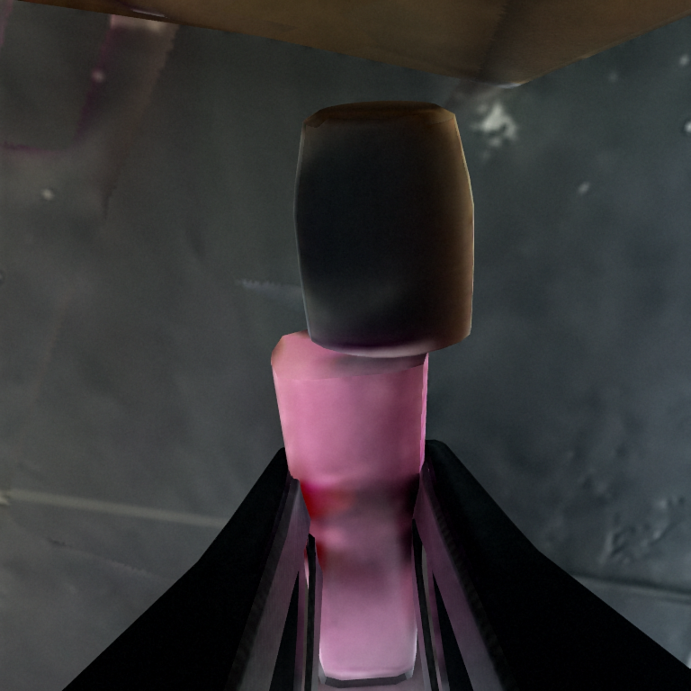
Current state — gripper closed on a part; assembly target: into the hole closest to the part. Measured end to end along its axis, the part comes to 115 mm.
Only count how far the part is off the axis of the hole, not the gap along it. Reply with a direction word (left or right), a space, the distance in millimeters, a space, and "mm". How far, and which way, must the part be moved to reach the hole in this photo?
left 0.6 mm

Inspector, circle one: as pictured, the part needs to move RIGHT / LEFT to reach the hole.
Left

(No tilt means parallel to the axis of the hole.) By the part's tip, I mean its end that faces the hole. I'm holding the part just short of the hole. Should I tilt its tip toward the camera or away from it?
Away from the camera.

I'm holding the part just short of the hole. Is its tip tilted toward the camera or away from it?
Toward the camera.
